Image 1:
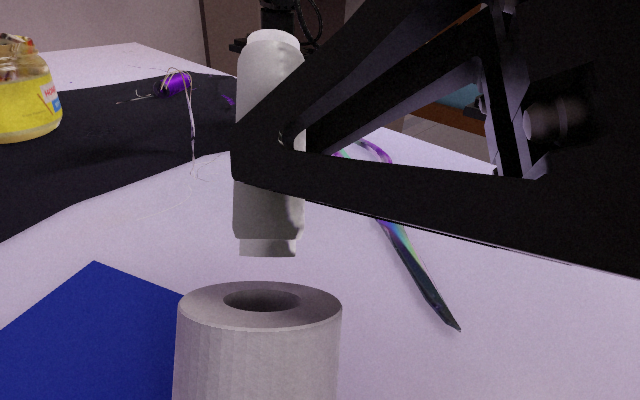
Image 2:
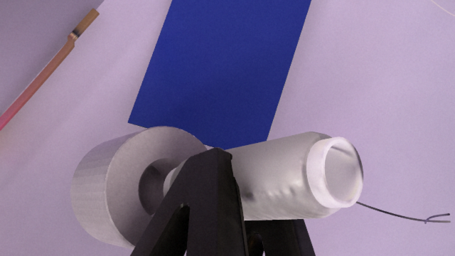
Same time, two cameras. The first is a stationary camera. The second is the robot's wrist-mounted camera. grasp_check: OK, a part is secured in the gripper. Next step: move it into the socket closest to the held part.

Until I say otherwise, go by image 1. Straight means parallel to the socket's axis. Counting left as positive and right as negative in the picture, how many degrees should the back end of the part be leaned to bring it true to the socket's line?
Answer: -2°
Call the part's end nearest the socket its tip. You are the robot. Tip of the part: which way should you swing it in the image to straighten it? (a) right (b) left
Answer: b
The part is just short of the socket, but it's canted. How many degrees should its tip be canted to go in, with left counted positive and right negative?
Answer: +2°
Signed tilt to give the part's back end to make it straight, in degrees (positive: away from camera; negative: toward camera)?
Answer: -6°
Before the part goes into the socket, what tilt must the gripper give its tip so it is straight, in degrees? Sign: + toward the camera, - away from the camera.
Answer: -6°
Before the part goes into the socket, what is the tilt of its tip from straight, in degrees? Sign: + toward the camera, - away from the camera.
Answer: +6°
